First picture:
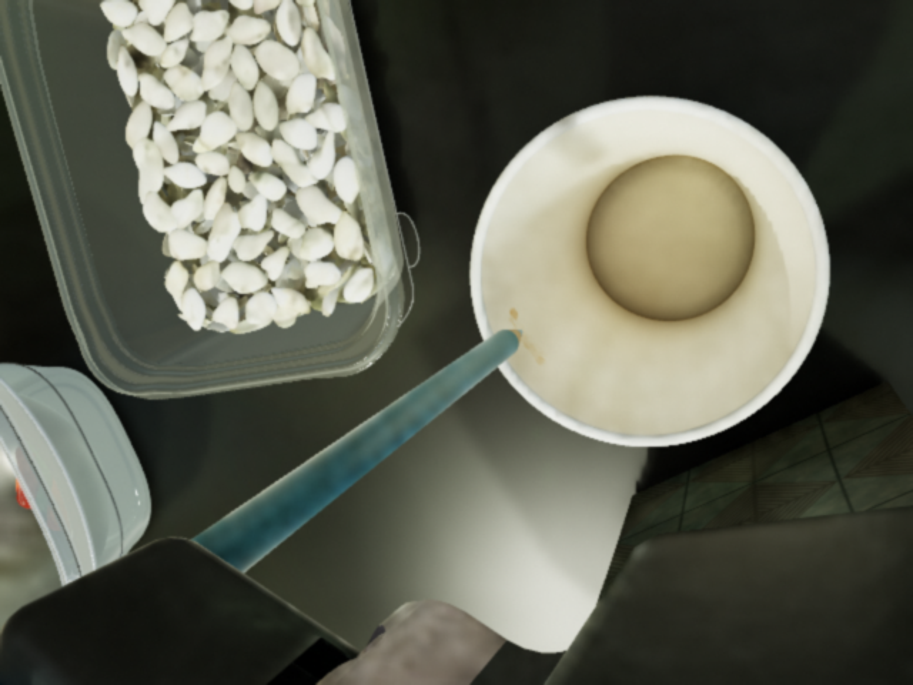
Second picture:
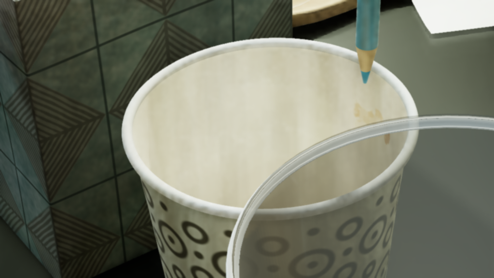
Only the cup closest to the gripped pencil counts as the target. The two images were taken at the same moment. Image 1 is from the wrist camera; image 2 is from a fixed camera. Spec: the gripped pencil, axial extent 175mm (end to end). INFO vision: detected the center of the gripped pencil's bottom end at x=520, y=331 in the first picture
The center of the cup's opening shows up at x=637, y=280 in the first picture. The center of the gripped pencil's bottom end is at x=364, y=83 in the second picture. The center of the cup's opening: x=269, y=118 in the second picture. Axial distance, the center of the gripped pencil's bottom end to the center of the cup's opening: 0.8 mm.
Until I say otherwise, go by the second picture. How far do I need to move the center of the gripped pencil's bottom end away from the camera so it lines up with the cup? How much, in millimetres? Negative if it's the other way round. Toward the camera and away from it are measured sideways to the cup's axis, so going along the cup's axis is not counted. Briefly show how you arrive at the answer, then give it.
Leading end at x=364, y=83, cup at x=269, y=118
Gap along the axis ≈ 0.8 mm
Pushed straight in, it lands at x=364, y=85
Its miss has a component of 31.9 px farther from the camera
Scale that way ≈ 1.92 px/mm
Offset = 31.9 / 1.92 = 16.6 mm
Answer: -16.6

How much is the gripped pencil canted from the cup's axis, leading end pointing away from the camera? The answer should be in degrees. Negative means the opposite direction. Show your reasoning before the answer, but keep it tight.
Leading end at x=364, y=83
20 mm back along its center line: x=367, y=28
If it were straight, that would be at x=365, y=28
The difference has a component of 0.3 px farther from the camera
At about 1.82 px/mm, that's 0.3 / 1.82 = 0.2 mm
Its tail end leans asin(0.2 / 20) = 1° that way, so its leading end points closer to the camera
Answer: -1
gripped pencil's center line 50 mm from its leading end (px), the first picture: x=457, y=378
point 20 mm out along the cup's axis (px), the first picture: x=627, y=291
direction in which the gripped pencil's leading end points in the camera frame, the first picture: [0.34, -0.21, 0.92]
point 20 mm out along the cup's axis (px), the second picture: x=268, y=63
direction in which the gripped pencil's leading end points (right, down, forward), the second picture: [0.01, 0.80, 0.60]
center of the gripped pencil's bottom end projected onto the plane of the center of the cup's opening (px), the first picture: x=521, y=331
